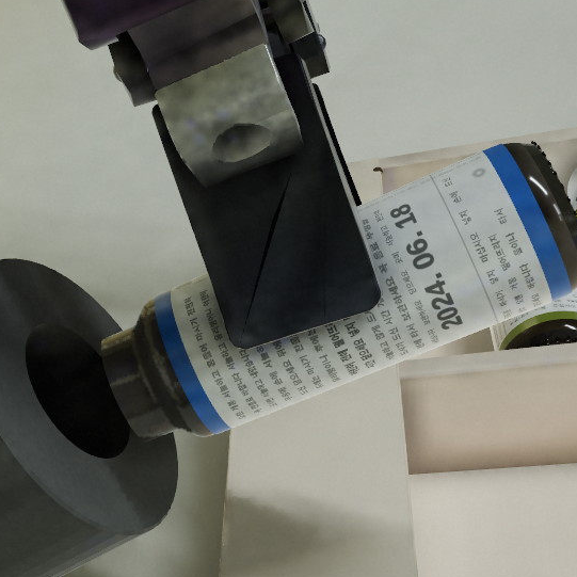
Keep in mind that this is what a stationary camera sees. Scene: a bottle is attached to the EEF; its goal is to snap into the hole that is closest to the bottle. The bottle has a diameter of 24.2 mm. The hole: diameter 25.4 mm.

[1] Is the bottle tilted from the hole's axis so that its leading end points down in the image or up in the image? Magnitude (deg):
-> 8° up

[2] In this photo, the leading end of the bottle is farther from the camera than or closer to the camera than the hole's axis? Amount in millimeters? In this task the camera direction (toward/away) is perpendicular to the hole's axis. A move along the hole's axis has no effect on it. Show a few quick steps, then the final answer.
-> Leading end at [126, 389], hole at [79, 389]
Gap along the axis ≈ 7.5 mm
Pushed straight in, it lands at [92, 410]
Its miss has a component of 0.5 px farther from the camera
Scale that way ≈ 3.04 px/mm
Offset = 0.5 / 3.04 = 0.2 mm
So: 0.2 mm farther

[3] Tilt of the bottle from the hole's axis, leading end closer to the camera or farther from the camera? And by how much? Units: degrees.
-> 15° closer
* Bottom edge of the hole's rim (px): [119, 454]
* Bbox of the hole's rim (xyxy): [25, 323, 129, 458]
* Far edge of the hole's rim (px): [110, 370]
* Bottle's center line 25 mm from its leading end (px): [270, 329]
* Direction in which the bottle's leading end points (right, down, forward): [-0.86, 0.39, 0.34]
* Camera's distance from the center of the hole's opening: 20.5 cm
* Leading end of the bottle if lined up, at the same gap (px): [112, 368]
